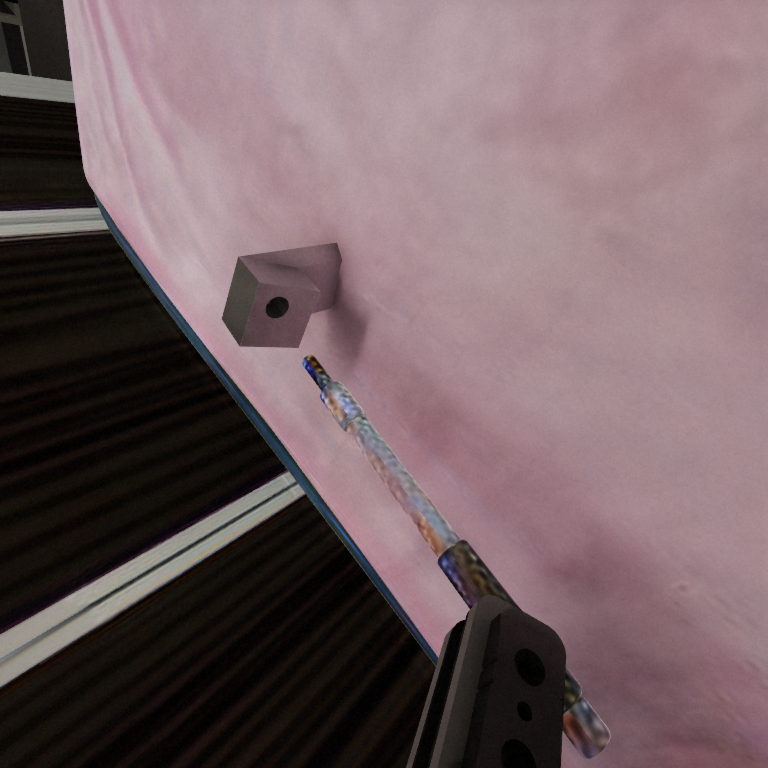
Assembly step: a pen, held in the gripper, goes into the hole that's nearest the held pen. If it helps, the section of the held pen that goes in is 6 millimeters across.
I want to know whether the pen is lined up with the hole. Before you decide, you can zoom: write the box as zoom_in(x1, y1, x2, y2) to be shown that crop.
zoom_in(230, 270, 390, 430)
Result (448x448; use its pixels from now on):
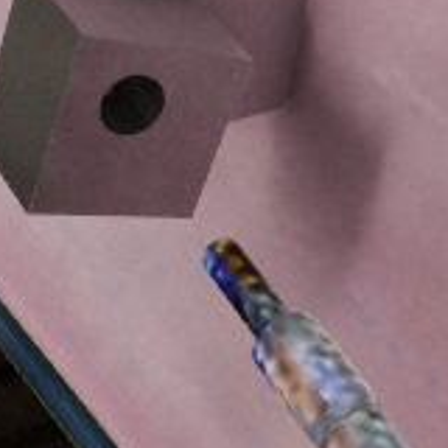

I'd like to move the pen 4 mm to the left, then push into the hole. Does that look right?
Not yet. That move goes the wrong way. Shift the pen 4 mm to the right. Then slide it straight in.
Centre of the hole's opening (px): (132, 105)
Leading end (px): (218, 251)
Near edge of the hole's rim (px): (115, 83)
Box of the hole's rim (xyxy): [99, 74, 164, 135]
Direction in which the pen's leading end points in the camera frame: [-0.56, -0.64, 0.53]
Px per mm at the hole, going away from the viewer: 5.0
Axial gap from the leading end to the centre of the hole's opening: 34 mm
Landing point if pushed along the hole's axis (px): (119, 126)
